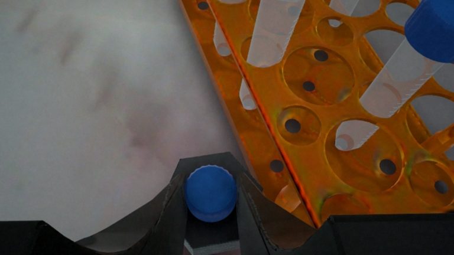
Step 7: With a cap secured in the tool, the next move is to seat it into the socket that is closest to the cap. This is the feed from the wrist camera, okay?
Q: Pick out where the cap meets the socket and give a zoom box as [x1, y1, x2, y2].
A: [160, 150, 260, 250]
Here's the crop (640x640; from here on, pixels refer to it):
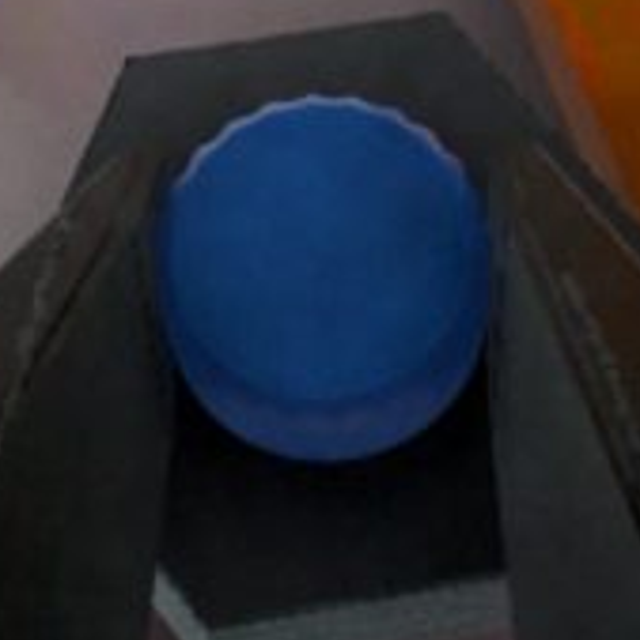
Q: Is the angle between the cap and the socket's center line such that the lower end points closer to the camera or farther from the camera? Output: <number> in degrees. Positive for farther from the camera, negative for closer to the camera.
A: 1.7
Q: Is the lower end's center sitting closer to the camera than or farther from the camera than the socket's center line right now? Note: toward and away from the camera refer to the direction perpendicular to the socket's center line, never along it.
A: Closer
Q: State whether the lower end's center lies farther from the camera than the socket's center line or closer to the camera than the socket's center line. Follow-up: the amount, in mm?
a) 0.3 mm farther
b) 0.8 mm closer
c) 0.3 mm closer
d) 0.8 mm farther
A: b
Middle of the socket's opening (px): (334, 297)
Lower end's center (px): (328, 298)
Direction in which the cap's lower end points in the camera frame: [-0.01, 0.43, 0.90]
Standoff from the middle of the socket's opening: 2.7 mm
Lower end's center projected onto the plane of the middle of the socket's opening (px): (327, 309)
